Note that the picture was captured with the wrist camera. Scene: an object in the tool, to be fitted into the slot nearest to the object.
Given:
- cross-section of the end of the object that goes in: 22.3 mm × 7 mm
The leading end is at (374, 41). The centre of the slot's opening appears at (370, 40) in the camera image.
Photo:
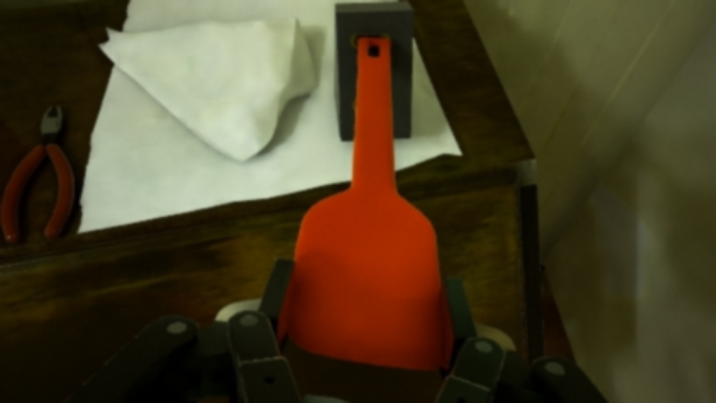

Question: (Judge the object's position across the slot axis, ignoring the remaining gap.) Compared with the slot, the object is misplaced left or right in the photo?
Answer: Right
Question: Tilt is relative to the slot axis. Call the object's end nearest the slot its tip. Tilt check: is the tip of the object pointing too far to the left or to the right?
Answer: right
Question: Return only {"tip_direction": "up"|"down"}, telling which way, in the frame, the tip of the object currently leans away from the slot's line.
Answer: {"tip_direction": "up"}
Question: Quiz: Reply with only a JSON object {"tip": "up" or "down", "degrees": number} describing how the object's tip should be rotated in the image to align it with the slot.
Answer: {"tip": "down", "degrees": 10}
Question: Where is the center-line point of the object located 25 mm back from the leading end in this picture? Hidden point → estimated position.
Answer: (374, 56)
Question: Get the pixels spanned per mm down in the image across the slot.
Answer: 1.5
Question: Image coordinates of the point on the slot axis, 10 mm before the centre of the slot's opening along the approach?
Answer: (371, 44)
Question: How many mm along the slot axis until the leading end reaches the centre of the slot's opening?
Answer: Can't tell exactly from nearly end-on: about 0 to 19 mm. A look from the side would settle it.
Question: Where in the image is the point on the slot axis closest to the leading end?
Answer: (370, 42)
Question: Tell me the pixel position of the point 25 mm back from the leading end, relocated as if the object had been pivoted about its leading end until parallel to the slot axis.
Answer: (377, 50)
